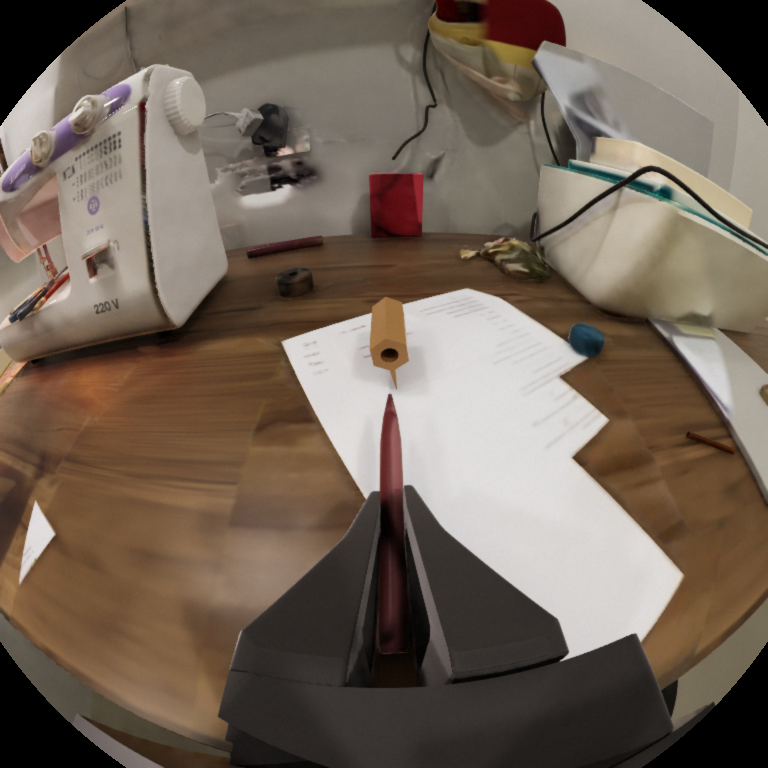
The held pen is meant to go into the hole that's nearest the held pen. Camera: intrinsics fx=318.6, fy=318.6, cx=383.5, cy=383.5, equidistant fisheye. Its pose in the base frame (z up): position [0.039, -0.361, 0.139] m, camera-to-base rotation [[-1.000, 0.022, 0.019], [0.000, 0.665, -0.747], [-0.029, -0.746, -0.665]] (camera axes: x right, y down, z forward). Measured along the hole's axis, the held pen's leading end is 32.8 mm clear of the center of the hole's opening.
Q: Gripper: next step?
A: It's lined up and straight, so guide it straight in.
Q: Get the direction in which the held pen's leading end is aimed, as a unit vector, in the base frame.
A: [0.00, -1.00, 0.01]
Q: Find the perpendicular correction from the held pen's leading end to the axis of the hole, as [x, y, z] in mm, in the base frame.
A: [-0.2, 0.0, -0.3]
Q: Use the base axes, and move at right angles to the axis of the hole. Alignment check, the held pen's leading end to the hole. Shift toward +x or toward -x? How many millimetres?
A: -x, 0.2 mm
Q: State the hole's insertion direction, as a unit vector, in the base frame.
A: [0.00, -1.00, 0.00]
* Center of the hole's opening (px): [389, 355]
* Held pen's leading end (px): [389, 394]
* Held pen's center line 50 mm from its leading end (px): [391, 482]
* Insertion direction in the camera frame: [0.00, -0.67, 0.75]
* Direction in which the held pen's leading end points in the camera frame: [0.00, -0.67, 0.74]
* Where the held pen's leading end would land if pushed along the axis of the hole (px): [389, 355]
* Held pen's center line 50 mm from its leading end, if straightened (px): [391, 481]
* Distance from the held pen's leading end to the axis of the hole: 0.4 mm
